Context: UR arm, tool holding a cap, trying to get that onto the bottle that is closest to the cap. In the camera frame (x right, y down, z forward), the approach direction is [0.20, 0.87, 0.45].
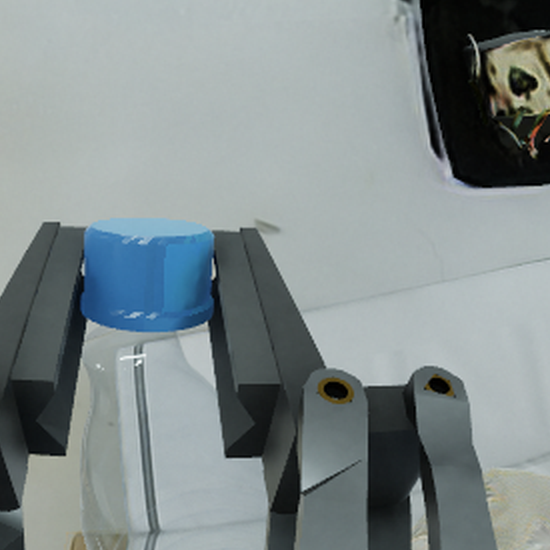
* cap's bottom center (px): (147, 309)
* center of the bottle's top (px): (127, 338)
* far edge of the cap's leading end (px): (137, 290)
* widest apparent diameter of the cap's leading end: 132 px
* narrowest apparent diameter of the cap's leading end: 42 px
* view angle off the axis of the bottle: 59.5°
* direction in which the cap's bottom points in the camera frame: [-0.05, 0.96, 0.26]
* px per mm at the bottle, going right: 3.8
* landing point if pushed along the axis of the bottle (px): (154, 336)
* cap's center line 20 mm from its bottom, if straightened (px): (126, 235)
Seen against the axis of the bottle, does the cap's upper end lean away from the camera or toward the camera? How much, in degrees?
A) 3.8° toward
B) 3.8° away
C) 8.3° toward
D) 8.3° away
D
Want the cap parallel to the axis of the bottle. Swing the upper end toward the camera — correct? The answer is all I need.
yes
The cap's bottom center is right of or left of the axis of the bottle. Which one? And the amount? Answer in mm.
right, 6.9 mm
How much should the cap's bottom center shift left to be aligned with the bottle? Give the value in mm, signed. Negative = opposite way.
6.9
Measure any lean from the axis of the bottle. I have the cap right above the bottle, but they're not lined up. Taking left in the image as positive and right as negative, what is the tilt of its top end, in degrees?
-16.7°
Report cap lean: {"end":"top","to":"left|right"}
{"end":"top","to":"right"}
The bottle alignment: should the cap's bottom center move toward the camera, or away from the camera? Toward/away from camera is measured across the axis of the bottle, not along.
away
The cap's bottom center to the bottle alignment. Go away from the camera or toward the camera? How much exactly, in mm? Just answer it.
away, 2.8 mm
